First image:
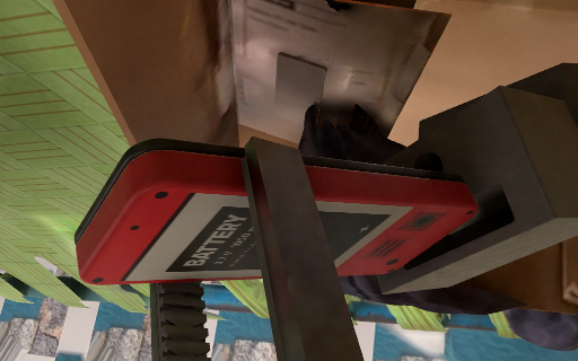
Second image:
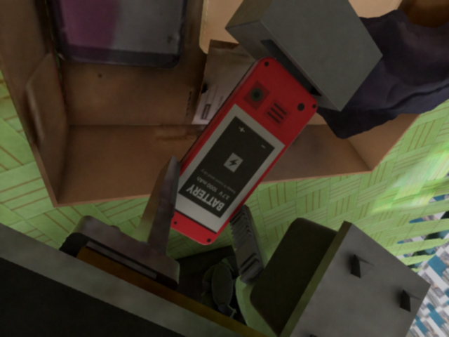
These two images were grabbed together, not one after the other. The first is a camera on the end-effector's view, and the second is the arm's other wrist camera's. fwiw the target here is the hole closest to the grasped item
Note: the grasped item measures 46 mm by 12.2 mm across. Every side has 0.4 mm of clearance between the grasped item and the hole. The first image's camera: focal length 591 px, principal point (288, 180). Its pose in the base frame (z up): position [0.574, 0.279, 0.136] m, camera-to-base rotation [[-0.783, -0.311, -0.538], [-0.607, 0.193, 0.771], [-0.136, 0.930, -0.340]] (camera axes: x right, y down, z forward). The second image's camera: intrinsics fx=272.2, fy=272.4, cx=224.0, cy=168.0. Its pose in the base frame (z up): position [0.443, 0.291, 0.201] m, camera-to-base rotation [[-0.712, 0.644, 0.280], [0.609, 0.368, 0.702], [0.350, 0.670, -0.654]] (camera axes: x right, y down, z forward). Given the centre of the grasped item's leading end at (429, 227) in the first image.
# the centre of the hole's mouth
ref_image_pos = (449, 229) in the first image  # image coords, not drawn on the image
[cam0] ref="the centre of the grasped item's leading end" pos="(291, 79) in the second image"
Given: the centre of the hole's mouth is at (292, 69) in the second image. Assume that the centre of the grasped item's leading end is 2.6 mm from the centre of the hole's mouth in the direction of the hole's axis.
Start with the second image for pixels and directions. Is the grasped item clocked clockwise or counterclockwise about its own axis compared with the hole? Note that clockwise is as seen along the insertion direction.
Counterclockwise
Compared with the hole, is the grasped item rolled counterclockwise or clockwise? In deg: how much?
8° counterclockwise
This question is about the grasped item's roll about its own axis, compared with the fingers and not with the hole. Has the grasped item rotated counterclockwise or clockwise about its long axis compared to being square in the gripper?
Clockwise
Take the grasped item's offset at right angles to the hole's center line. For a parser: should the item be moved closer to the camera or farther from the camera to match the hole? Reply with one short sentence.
It should be moved closer to the camera.
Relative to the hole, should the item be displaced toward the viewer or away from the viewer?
Toward the viewer
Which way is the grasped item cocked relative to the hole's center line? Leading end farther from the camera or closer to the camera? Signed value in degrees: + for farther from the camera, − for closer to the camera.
-1
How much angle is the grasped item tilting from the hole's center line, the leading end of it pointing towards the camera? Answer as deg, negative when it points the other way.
1
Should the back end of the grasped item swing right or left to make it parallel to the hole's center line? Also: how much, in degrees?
1° right
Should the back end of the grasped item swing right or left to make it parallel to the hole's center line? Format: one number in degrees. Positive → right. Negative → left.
1
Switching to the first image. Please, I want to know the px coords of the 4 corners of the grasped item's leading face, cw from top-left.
(383, 241), (465, 179), (482, 211), (396, 271)
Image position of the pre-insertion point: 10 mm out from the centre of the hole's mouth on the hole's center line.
(429, 230)
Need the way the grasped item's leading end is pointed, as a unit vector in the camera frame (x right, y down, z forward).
[0.79, 0.07, 0.61]
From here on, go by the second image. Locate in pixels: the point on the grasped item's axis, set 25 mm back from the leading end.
(265, 114)
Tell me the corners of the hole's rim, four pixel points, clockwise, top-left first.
(258, 40), (271, 39), (322, 96), (308, 93)
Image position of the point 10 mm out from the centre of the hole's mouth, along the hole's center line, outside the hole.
(281, 84)
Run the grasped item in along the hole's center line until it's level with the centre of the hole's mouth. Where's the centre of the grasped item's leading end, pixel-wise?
(294, 75)
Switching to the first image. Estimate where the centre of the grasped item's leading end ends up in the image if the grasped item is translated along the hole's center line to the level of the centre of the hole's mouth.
(434, 227)
